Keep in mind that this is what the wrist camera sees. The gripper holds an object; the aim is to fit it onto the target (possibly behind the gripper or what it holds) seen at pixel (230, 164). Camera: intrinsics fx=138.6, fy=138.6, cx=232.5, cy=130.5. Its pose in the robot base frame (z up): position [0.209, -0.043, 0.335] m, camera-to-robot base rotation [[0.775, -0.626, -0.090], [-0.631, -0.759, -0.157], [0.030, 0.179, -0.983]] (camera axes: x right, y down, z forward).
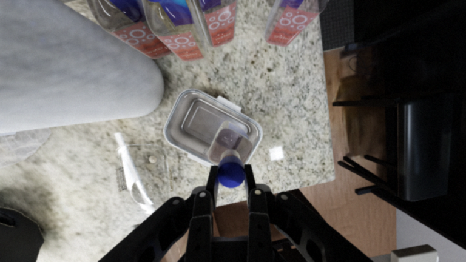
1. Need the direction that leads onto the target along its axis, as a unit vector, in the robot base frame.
[0.00, 0.00, -1.00]

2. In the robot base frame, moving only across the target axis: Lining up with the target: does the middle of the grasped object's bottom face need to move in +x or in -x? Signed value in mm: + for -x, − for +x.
-1.1

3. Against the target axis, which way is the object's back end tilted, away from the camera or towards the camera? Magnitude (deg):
0°

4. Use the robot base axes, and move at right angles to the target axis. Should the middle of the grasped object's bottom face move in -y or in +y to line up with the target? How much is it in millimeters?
+y, 1.8 mm

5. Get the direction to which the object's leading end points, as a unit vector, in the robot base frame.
[0.01, -0.01, -1.00]

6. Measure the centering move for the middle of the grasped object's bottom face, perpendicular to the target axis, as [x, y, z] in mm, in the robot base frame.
[1.1, 1.8, 0.0]

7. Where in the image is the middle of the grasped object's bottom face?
(231, 168)

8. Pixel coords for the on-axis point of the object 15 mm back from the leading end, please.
(231, 175)

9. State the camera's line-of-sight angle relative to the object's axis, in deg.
26°

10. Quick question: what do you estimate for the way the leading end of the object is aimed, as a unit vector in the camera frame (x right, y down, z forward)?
[-0.02, -0.18, 0.98]

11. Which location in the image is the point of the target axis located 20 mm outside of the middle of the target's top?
(231, 172)

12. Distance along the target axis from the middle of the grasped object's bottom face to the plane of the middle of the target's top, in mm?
Unclear from this far: roughly 0 to 15 mm. A closer look would settle it.

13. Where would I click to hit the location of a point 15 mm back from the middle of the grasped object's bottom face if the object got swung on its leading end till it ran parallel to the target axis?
(231, 174)

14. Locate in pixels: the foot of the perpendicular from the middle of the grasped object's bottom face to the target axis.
(230, 166)

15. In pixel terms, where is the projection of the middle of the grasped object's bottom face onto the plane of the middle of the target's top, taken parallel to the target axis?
(231, 166)
